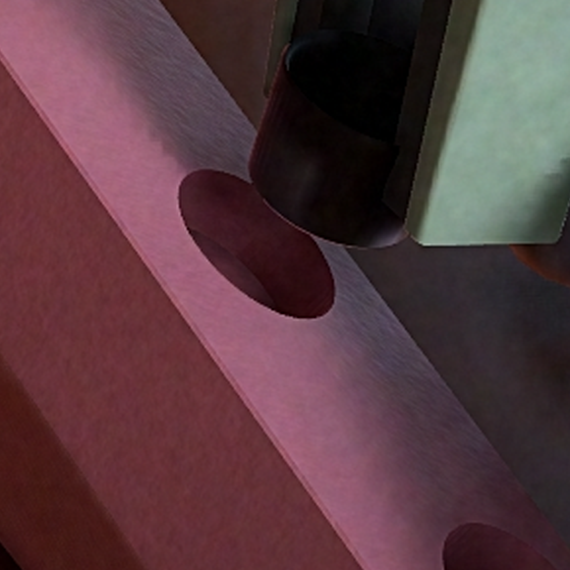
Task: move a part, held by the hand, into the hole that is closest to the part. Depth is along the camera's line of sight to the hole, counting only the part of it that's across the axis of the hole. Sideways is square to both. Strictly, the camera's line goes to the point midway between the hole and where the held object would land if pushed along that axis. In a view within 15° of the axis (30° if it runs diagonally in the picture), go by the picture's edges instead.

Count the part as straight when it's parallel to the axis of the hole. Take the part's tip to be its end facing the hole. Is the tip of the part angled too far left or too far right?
Too far right
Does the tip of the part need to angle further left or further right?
Further left
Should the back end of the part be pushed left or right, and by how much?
Right, 16°
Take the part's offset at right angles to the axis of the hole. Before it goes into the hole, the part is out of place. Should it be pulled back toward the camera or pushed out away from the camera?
Pulled back
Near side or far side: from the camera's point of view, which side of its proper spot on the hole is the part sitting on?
Far side
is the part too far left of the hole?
no
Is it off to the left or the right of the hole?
right
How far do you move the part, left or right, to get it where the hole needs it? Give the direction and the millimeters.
2.9 mm left
